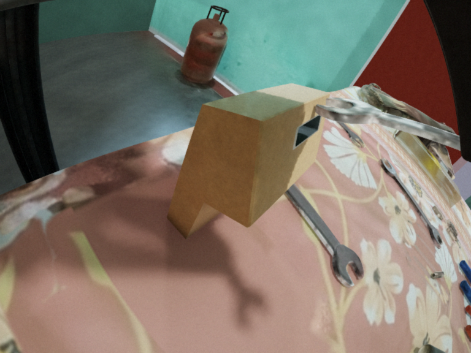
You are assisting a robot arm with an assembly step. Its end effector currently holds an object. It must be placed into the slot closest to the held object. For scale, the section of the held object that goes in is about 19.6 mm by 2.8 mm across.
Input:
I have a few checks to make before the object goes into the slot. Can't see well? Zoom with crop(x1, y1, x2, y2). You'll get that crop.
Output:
crop(240, 0, 470, 230)
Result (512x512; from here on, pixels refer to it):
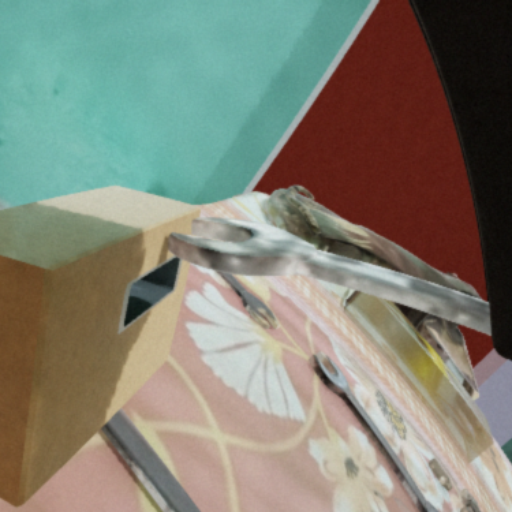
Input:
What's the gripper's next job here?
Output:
Swing the object's rear end 5° toward the bottom of the picture and 9° further from the camera, pivoting on its leading end. Twist it 7° clockwise, as seen from its rear end. Move the object 0.99 cm toward the bottom of the picture and 0.62 cm further from the camera. Then push it straight in.
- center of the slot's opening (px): (155, 287)
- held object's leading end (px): (181, 232)
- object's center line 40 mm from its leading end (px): (438, 299)
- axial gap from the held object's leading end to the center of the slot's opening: 0.35 cm
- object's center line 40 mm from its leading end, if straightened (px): (425, 323)
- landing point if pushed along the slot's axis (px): (161, 226)
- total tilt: 10°
